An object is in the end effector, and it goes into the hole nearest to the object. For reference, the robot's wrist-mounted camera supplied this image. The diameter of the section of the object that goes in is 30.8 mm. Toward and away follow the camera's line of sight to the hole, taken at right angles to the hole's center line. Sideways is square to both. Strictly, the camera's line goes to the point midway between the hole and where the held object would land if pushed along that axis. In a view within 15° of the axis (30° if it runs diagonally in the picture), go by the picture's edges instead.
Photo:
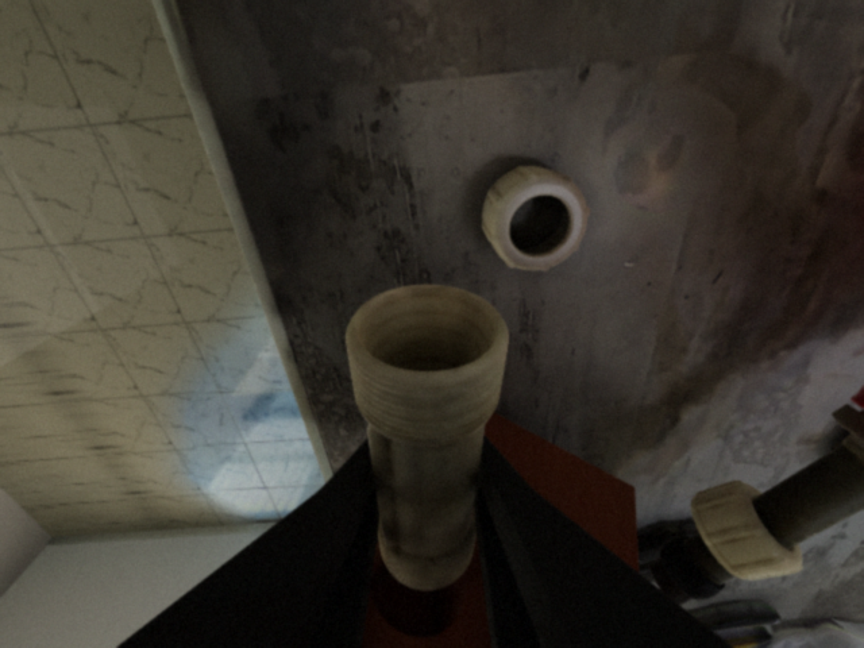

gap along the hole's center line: 12.6 mm
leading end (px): (427, 537)
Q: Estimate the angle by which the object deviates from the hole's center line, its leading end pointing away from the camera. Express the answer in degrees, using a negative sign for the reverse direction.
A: 12
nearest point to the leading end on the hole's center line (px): (428, 553)
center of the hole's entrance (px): (418, 574)
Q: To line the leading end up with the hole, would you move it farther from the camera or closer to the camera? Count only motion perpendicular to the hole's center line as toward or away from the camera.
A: closer
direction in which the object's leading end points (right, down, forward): [-0.01, 0.81, 0.59]
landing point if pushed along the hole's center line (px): (418, 558)
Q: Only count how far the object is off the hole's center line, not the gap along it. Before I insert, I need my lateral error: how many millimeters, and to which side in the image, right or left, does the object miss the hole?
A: 2.3 mm, left
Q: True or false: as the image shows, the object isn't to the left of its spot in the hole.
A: False
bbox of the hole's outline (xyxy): [367, 524, 467, 636]
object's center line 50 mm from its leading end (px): (427, 443)
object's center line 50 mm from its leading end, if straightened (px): (474, 430)
